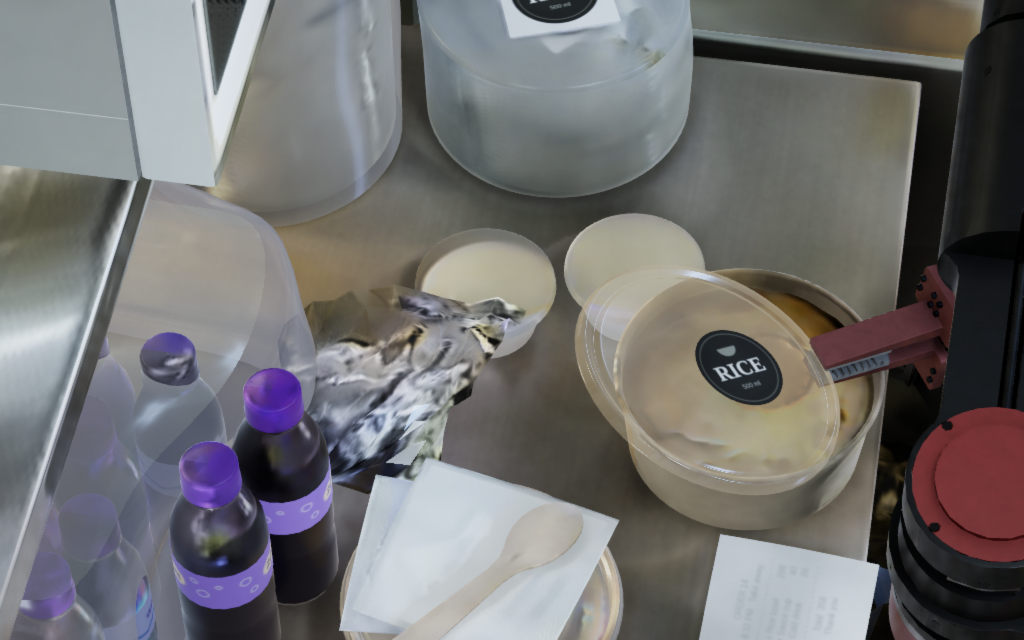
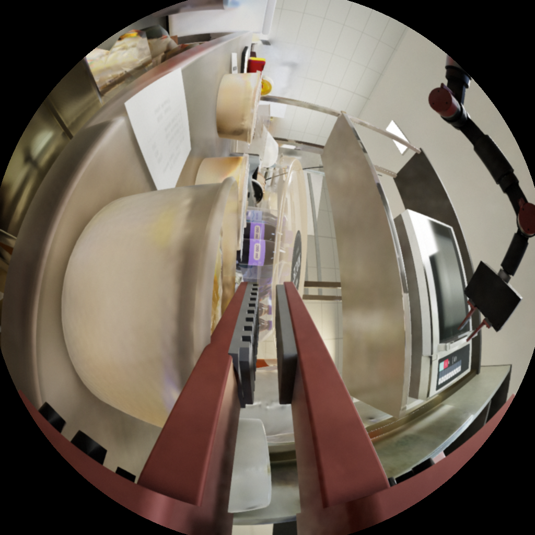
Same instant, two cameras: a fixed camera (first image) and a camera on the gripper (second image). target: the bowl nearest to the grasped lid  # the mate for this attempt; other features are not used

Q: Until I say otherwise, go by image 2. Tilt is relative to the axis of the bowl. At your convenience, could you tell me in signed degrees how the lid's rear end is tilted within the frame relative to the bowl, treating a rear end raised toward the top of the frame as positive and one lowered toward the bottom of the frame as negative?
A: -3°
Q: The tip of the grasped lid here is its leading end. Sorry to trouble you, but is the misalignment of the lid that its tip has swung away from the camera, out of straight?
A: Yes
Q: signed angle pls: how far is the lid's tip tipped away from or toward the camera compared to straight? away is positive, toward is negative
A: +23°
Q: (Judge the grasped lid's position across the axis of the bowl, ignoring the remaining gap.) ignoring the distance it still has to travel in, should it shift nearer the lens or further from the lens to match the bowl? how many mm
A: nearer the lens, 27 mm
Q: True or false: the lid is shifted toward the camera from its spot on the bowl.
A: False
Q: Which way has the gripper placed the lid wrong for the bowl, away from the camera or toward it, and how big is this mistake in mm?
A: Away from the camera, 27 mm.
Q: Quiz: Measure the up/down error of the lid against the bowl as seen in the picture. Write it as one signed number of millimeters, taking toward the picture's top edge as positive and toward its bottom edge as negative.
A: +35 mm
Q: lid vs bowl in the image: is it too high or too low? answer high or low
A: high
